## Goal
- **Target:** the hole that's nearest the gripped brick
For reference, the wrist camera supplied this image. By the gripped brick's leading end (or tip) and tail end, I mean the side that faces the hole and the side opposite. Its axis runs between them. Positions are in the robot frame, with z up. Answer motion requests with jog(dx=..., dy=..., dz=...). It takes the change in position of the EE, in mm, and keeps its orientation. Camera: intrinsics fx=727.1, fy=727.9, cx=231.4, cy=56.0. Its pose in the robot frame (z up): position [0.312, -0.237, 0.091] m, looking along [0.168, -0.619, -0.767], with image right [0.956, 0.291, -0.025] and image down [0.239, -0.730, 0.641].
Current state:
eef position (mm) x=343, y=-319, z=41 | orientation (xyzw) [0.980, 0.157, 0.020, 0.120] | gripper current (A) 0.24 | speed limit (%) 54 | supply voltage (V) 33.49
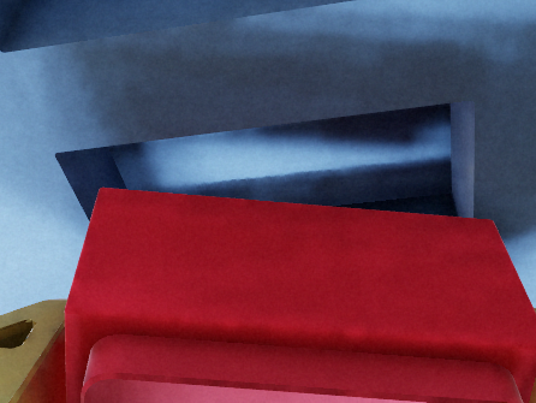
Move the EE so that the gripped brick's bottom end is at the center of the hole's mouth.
jog(dx=-2, dy=6, dz=-8)

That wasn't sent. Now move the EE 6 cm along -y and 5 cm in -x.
jog(dx=-50, dy=-60, dz=0)

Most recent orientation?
[0.980, 0.157, 0.020, 0.120]
